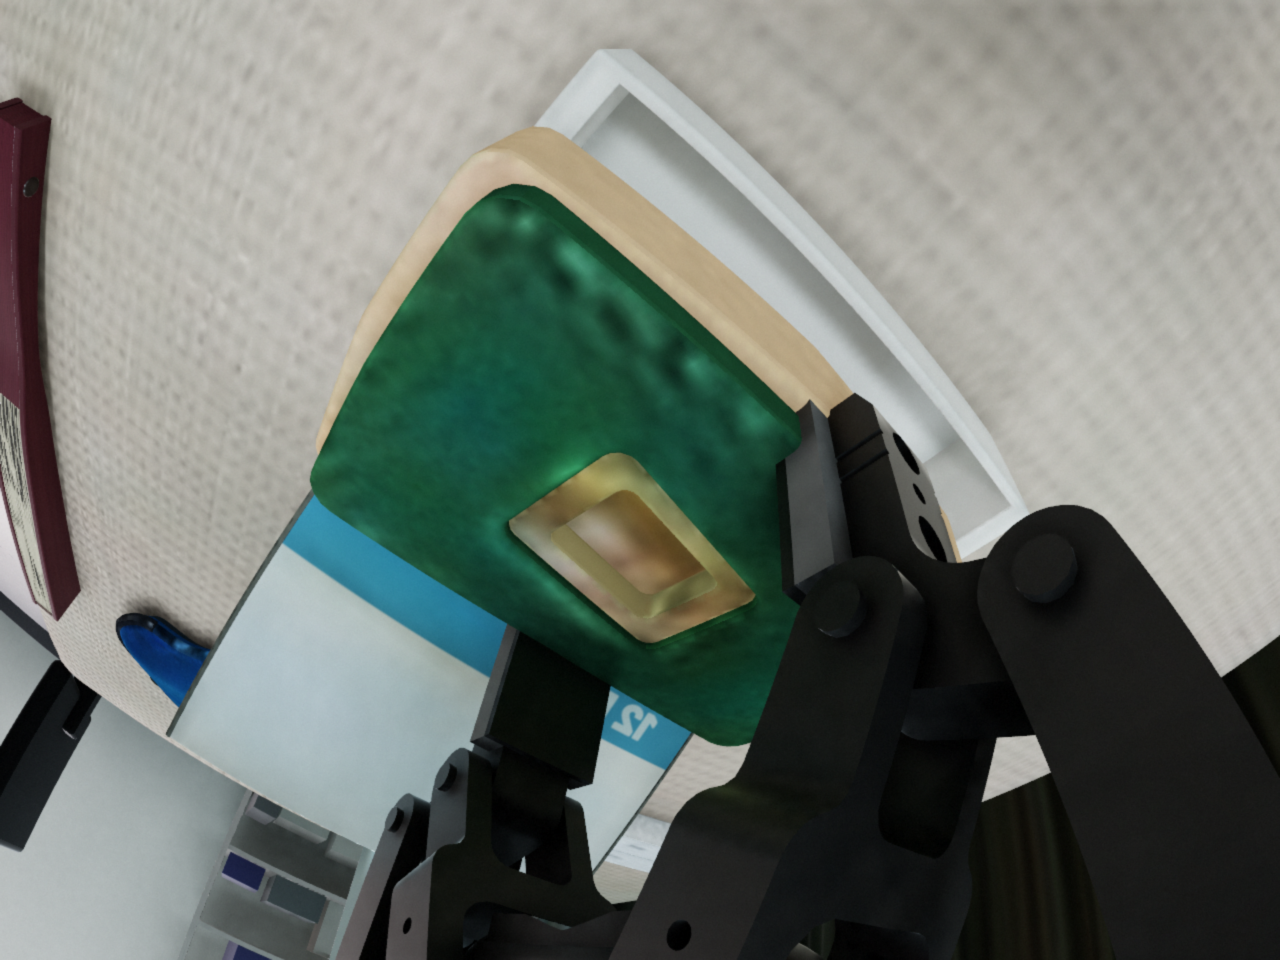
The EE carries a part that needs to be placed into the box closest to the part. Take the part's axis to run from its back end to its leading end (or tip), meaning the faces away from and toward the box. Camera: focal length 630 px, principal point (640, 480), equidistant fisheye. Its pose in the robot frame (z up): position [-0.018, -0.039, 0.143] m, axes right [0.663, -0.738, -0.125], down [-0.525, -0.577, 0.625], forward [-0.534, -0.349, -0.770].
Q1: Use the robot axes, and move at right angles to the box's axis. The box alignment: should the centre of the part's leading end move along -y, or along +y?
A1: -y
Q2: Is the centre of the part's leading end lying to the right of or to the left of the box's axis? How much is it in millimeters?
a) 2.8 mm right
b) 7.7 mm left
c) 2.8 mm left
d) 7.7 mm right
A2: b
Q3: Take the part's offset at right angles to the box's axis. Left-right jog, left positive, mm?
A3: -7.7 mm
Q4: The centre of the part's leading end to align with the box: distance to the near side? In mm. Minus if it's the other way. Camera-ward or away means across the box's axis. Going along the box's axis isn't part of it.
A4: -7.1
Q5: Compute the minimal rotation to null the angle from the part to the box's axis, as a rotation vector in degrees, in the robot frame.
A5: [-1, 1, 0]
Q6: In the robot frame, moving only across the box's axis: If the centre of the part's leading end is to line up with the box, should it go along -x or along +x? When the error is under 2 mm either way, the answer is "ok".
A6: ok
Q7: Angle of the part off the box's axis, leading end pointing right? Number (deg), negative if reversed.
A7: 0
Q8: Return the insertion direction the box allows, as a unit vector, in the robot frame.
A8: [0.00, 0.00, -1.00]
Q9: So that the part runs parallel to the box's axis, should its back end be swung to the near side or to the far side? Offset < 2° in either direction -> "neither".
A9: neither
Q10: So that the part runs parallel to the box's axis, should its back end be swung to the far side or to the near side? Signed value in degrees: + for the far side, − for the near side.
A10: -1
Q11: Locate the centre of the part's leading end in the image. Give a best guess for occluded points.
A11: (666, 455)
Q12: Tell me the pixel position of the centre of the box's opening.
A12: (705, 450)
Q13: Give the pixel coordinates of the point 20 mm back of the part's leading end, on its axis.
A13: (654, 529)
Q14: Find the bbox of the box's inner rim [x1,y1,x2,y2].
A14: [375, 82, 1011, 658]
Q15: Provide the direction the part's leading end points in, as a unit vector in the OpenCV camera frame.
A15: [0.13, -0.64, 0.76]
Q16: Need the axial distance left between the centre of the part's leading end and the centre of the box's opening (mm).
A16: 12.5
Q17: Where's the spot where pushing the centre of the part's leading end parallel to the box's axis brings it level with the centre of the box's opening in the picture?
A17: (671, 418)
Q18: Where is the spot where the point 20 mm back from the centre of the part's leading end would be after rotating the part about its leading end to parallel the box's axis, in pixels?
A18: (654, 527)
